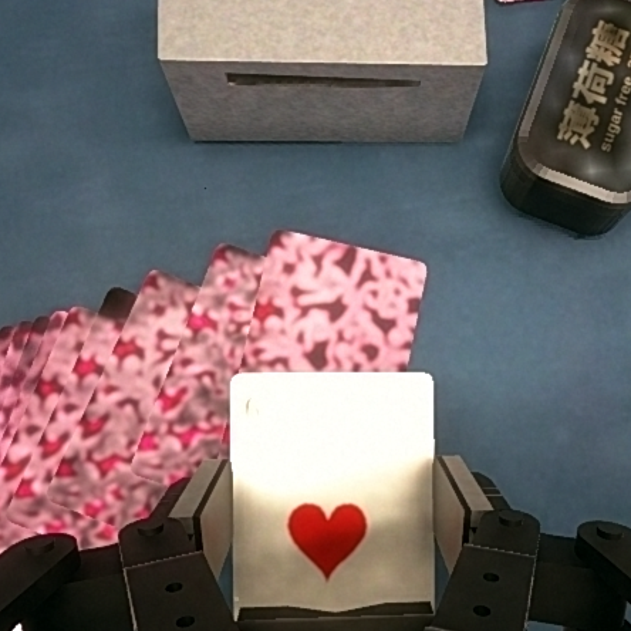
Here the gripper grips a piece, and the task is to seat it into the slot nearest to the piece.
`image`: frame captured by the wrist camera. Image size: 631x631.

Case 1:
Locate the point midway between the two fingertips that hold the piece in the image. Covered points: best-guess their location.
(334, 493)
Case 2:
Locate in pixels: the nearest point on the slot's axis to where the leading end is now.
(332, 381)
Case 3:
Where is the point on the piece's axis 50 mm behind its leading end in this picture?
(334, 550)
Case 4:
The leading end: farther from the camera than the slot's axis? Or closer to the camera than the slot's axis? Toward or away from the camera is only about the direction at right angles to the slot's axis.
Closer
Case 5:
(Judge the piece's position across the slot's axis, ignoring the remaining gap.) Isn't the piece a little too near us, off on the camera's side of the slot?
Yes
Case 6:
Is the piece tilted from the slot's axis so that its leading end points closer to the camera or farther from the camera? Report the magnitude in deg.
Closer, 8 deg
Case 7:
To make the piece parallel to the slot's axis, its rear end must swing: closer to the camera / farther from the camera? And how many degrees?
Closer, 8 deg
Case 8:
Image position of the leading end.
(332, 372)
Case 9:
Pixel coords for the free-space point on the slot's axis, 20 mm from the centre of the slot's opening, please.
(326, 142)
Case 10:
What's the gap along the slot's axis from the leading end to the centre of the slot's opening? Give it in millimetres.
95.7 mm
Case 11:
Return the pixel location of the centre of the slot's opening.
(324, 82)
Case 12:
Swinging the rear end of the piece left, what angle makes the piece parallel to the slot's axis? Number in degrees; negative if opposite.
-1
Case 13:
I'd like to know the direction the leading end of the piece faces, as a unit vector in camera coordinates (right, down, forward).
[-0.01, -1.00, -0.04]
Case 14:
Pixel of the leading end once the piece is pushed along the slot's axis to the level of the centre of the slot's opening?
(324, 56)
